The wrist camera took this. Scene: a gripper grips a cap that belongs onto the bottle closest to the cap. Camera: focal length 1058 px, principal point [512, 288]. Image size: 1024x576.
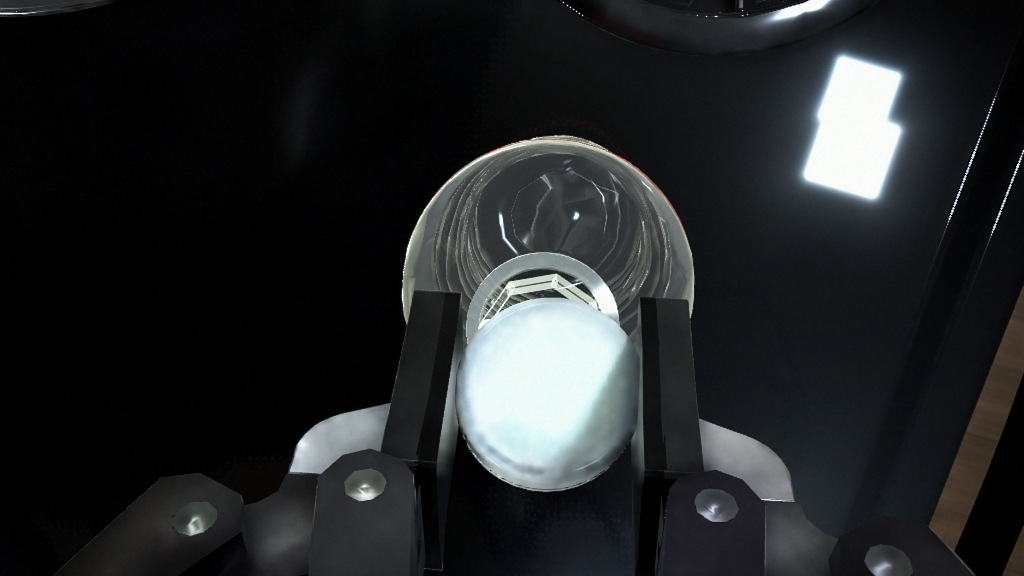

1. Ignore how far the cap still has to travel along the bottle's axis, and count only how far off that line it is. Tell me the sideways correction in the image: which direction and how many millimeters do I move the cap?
Left, 2.2 mm

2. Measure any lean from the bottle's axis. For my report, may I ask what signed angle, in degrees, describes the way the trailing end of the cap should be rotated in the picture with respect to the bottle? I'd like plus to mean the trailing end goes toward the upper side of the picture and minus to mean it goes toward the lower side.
-26.2°

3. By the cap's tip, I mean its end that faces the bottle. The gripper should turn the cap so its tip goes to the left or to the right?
So the tip goes to the right.

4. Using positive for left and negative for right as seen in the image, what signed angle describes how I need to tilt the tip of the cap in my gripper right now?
-1.7°

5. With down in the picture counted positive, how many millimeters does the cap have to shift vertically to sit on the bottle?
-2.9 mm

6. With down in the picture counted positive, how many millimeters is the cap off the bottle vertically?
2.9 mm

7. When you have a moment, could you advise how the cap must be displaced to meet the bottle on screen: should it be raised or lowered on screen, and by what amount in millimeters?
Raised, 2.9 mm
